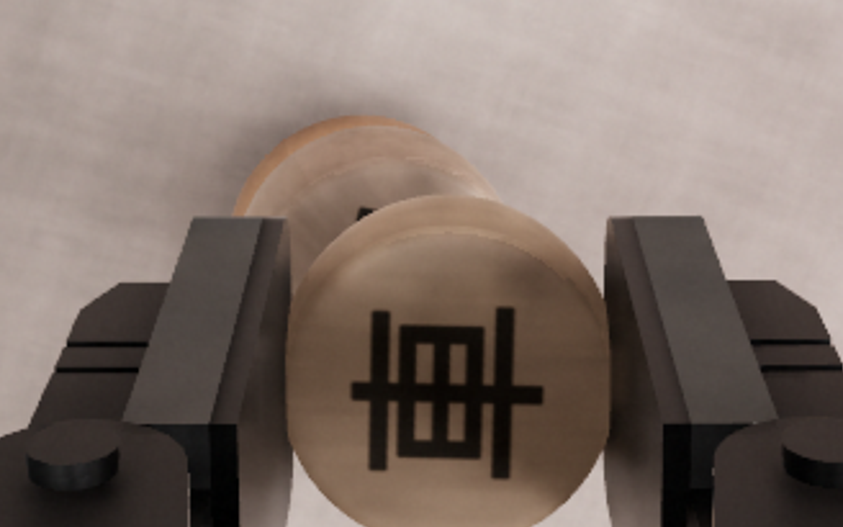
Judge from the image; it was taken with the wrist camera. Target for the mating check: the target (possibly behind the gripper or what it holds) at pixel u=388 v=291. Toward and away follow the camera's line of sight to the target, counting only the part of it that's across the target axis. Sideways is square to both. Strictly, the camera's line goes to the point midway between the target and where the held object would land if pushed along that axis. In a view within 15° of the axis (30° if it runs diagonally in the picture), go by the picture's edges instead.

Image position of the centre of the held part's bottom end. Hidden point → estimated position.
(448, 345)
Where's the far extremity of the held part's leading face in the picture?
(516, 483)
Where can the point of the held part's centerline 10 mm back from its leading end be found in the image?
(447, 390)
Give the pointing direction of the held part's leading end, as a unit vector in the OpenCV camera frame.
[0.00, -0.14, 0.99]
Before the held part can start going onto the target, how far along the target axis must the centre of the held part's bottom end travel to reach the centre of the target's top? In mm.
22 mm
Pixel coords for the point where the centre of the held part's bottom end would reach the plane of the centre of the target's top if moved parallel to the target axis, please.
(392, 243)
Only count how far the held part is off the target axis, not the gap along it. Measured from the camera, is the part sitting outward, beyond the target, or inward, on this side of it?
Inward
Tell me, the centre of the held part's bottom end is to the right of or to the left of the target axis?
right
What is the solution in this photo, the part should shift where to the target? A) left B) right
A
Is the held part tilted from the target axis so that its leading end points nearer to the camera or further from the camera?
further
